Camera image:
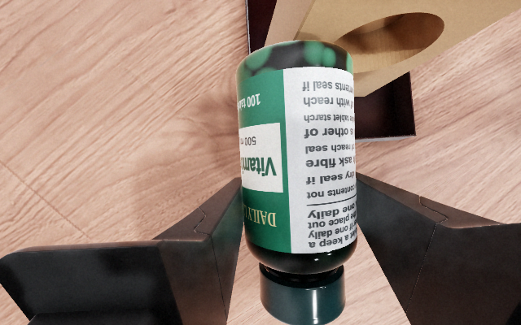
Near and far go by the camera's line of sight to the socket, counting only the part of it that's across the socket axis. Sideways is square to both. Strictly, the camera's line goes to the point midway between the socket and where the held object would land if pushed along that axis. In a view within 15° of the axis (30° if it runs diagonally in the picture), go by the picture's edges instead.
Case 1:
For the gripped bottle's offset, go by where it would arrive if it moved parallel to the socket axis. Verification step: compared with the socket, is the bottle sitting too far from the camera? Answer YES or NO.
NO

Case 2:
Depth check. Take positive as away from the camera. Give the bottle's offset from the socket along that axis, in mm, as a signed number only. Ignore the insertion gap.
-23.2

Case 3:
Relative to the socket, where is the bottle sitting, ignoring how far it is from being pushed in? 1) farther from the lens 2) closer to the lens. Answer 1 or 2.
2

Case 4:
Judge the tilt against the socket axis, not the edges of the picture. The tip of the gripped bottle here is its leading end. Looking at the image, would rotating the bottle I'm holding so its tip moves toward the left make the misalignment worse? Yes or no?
No

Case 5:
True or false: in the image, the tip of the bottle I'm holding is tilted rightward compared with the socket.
True

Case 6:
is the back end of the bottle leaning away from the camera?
yes

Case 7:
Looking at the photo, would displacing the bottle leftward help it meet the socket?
No

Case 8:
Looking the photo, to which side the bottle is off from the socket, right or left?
Left
